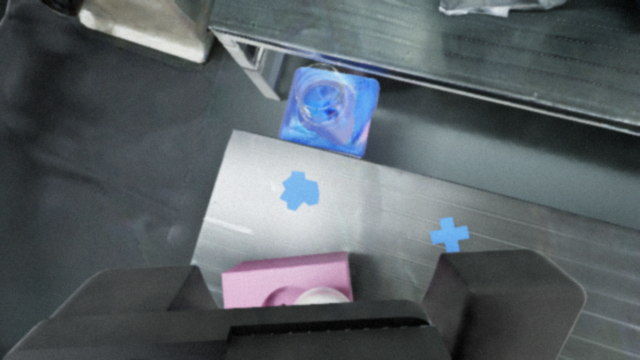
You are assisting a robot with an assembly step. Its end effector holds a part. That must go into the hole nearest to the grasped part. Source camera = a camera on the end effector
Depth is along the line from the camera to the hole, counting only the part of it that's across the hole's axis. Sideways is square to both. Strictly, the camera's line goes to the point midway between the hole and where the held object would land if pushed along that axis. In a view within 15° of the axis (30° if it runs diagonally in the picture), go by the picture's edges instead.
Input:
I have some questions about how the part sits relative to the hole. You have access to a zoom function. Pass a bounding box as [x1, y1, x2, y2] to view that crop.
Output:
[220, 150, 430, 360]
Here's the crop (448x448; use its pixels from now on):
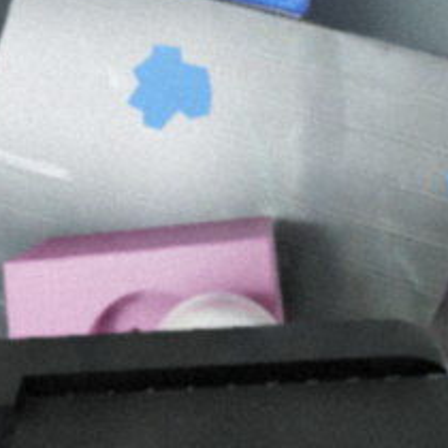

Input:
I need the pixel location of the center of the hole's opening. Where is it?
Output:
(154, 367)

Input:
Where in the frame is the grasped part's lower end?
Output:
(218, 372)

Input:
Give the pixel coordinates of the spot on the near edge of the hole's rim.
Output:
(180, 295)

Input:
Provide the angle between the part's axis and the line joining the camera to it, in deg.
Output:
13°

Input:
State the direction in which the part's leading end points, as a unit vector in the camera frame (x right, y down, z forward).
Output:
[-0.01, 0.26, 0.97]

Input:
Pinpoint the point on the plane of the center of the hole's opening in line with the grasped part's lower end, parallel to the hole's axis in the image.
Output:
(220, 364)

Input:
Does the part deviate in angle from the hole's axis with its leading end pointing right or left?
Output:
left

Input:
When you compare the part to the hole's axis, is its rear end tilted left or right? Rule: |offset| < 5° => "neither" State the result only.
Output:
neither

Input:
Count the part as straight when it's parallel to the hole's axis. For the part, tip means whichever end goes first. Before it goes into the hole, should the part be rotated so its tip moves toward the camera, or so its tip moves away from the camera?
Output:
It should be rotated so its tip moves toward the camera.

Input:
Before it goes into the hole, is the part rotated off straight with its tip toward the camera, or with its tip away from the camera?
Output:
It's rotated with its tip away from the camera.

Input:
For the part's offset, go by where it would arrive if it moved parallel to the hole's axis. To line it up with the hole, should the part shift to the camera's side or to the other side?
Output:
the other side

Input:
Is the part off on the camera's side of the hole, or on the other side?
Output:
the camera's side
